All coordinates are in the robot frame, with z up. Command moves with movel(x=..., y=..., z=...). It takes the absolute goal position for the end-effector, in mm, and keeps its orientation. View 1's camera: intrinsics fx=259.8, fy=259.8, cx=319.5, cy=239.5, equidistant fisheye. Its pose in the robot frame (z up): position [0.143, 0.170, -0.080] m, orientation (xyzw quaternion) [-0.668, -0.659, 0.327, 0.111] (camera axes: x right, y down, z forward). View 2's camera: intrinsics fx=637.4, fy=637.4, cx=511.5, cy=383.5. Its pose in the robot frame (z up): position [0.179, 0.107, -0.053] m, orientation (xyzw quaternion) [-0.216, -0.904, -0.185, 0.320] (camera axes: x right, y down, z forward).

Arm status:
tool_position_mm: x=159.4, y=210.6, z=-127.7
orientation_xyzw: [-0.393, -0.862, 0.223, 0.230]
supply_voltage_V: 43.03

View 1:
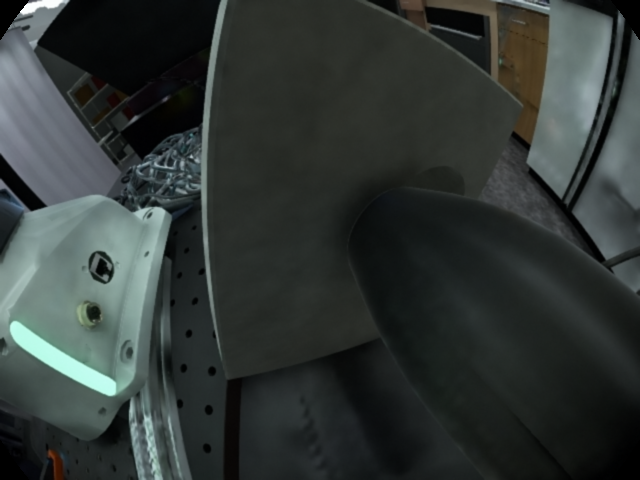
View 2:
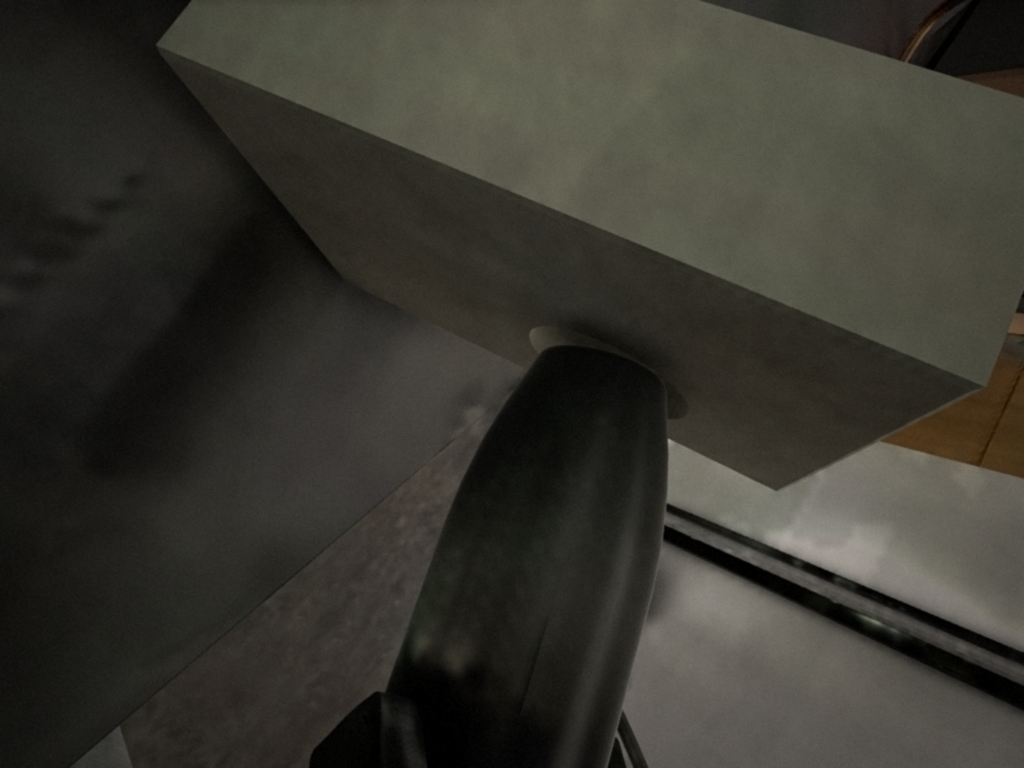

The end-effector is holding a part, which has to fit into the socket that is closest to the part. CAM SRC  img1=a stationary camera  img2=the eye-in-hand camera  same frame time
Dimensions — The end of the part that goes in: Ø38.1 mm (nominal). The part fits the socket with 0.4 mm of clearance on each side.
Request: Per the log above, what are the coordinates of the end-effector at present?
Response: x=159.4, y=210.6, z=-127.7
